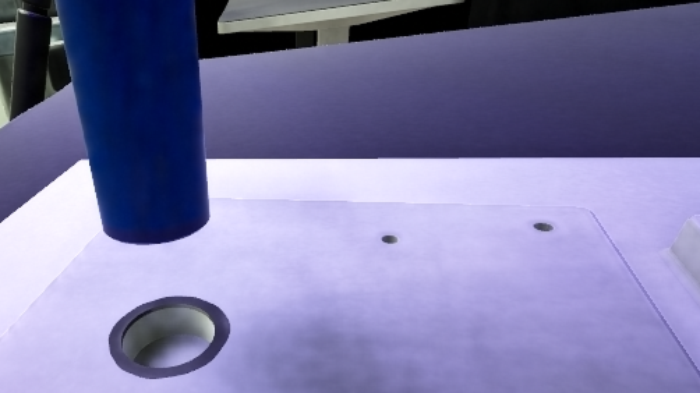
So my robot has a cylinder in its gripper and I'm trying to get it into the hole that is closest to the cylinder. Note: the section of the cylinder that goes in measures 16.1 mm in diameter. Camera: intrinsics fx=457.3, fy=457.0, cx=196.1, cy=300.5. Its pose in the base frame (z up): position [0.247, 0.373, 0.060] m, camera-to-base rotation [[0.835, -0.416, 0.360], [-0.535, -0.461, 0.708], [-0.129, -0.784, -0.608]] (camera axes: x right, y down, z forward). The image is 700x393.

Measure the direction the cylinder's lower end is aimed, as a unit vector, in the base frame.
[-0.08, -0.05, -0.99]
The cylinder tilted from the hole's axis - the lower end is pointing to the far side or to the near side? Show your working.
If it were straight, the cylinder would be seen about 63° from end-on
It's seen about 68° from end-on
Its rear end leans 68 - 63 = 5° to the far side, so its lower end points to the near side
Answer: near side
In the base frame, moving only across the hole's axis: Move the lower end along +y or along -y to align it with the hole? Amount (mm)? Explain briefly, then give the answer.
Move right ≈ -2.1 mm, along [0.92, -0.38, 0.00]
Move to the far side ≈ 0.8 mm, along [0.38, 0.92, 0.00]
y: -2.1 × -0.38 + 0.8 × 0.92 = 1.5 mm
Answer: 1.5 mm +y
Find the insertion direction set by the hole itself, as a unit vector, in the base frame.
[0.00, 0.00, -1.00]
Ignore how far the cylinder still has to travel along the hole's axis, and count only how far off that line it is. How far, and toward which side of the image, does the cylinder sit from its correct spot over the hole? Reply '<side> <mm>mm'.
right 2.1mm
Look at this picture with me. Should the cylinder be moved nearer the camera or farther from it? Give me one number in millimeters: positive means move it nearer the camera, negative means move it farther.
-0.8 mm
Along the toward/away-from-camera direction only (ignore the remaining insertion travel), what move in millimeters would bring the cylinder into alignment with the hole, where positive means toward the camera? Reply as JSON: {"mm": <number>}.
{"mm": -0.8}
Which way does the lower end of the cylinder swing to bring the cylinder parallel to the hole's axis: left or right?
right
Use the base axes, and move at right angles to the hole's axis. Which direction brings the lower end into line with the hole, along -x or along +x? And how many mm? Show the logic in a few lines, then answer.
Move right ≈ -2.1 mm, along [0.92, -0.38, 0.00]
Move to the far side ≈ 0.8 mm, along [0.38, 0.92, 0.00]
x: -2.1 × 0.92 + 0.8 × 0.38 = -1.6 mm
Answer: 1.6 mm -x
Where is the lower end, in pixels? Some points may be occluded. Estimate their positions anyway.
[157, 222]
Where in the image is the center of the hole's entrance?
[167, 333]
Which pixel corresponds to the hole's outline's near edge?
[174, 366]
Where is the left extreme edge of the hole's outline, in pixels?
[120, 343]
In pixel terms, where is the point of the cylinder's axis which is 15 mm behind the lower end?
[141, 117]
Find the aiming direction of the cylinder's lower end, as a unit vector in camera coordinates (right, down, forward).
[0.09, 0.84, 0.54]
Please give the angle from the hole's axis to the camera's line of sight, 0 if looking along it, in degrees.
49
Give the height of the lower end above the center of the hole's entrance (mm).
22.5
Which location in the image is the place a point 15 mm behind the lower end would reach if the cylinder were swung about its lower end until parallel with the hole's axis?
[136, 120]
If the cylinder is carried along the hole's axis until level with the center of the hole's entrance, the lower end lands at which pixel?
[179, 333]
